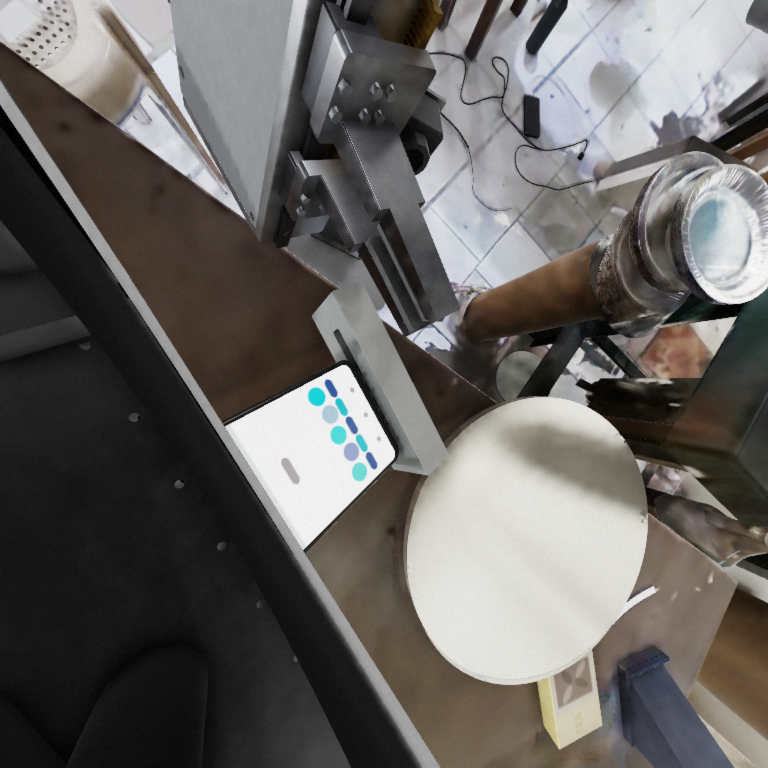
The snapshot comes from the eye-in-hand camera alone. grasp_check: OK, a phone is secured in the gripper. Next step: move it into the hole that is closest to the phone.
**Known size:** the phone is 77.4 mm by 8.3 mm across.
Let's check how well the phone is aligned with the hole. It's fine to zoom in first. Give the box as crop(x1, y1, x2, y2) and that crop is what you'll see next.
crop(220, 310, 460, 550)
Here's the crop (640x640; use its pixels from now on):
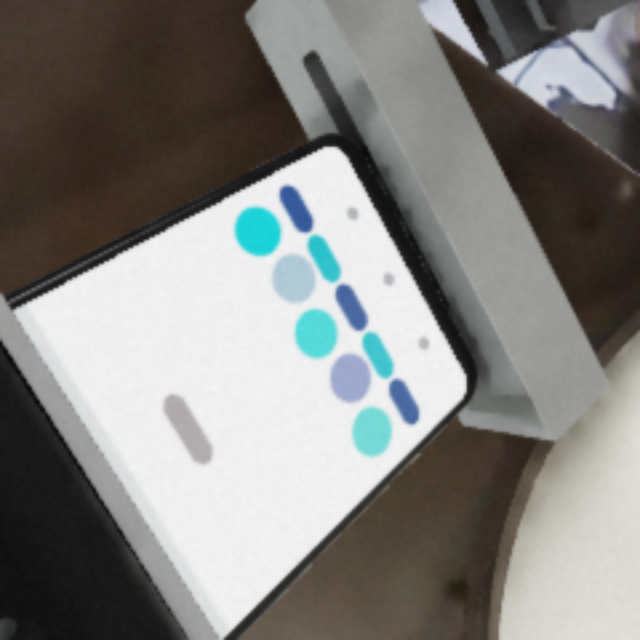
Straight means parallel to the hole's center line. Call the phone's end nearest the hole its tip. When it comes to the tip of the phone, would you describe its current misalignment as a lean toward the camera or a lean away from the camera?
Away
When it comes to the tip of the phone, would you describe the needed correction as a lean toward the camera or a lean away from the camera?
Toward
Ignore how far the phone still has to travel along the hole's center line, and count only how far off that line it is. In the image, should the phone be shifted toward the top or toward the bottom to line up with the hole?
Toward the top
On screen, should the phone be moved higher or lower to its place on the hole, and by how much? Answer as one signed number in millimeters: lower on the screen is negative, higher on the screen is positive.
+20 mm
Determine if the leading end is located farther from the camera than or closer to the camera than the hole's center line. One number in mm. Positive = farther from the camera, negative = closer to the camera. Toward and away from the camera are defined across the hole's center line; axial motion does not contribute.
-2
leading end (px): (411, 258)
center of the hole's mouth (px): (378, 188)
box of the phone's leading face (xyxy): [339, 136, 483, 371]
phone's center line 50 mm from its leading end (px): (261, 370)
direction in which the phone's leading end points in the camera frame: [0.62, -0.43, 0.66]
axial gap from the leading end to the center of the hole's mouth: 4 mm
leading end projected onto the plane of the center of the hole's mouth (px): (421, 251)
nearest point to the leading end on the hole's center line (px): (368, 194)
